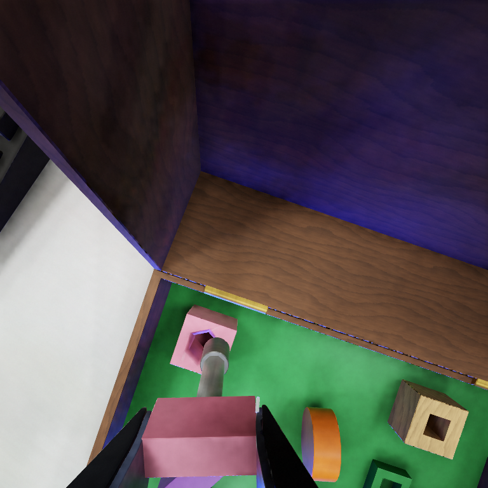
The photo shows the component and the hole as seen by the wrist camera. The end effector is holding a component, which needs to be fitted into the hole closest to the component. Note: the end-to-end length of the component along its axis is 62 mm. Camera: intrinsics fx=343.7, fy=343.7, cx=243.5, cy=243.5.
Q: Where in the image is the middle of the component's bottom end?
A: (216, 349)

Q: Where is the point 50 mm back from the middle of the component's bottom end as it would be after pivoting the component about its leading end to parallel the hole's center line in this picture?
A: (204, 403)

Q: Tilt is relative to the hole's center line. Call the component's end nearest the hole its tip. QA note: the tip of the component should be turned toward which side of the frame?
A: Right

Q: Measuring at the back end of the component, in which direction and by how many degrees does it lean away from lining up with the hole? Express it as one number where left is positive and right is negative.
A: -2°

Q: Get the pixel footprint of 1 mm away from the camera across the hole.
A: 2.0

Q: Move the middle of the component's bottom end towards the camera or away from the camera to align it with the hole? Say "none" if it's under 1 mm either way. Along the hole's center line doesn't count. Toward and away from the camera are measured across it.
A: Away

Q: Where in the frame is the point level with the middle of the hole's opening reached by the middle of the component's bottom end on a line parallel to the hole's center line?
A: (219, 337)

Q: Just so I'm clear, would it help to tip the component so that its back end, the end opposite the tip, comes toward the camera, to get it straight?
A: Yes

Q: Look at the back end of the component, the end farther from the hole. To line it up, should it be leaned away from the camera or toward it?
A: Toward it

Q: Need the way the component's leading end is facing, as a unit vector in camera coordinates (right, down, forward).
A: [-0.01, -0.14, 0.99]

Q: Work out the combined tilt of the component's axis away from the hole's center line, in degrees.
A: 8°
